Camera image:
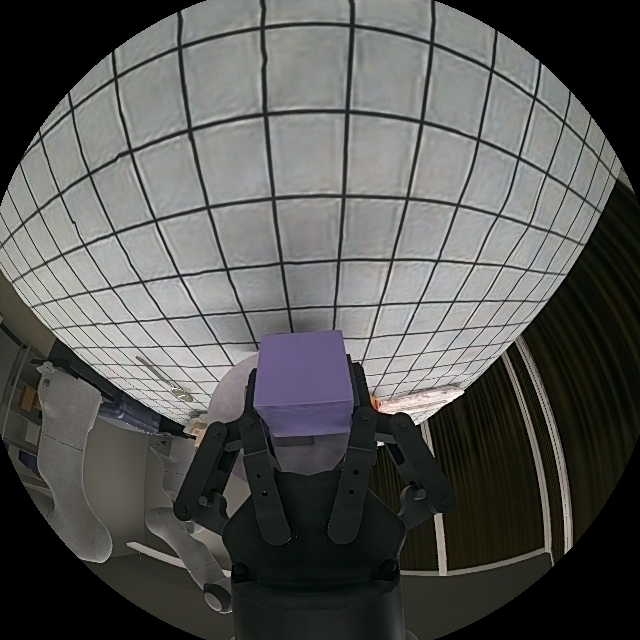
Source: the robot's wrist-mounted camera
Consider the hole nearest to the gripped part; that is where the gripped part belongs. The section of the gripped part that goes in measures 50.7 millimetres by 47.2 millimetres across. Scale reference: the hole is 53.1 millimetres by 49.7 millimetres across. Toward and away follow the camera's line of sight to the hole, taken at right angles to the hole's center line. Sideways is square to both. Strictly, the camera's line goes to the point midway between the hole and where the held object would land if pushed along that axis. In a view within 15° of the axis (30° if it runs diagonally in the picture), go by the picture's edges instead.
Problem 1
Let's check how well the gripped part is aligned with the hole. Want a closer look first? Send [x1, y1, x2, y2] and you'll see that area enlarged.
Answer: [180, 270, 440, 530]
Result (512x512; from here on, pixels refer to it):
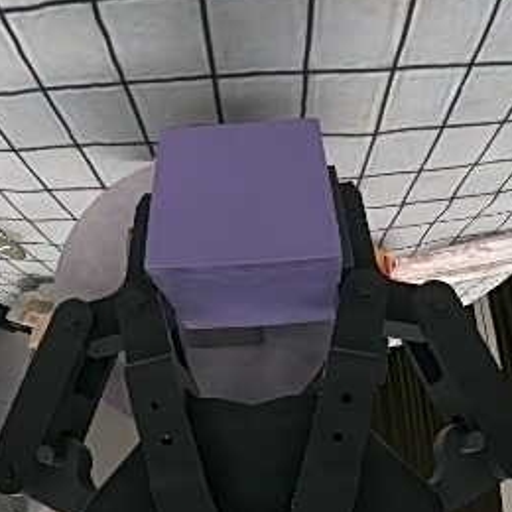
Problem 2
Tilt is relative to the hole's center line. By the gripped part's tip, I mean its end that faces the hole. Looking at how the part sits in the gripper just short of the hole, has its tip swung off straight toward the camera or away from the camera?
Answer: Its tip has swung 9° toward the camera.
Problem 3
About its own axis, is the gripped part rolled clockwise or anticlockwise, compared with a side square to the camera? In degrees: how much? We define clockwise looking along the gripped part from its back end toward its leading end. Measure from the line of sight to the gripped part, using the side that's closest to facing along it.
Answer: Clockwise, 7°
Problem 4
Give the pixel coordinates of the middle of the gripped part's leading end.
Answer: (257, 265)
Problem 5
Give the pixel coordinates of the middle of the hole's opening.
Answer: (190, 284)
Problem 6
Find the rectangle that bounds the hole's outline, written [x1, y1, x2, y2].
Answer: [121, 222, 264, 347]
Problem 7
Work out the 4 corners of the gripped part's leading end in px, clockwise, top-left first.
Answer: (189, 214), (320, 205), (337, 320), (184, 329)
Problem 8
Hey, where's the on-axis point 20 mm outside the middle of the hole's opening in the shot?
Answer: (180, 269)
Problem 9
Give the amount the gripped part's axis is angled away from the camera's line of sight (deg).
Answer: 26°
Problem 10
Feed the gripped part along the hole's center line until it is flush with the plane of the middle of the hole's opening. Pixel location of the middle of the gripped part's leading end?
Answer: (259, 275)
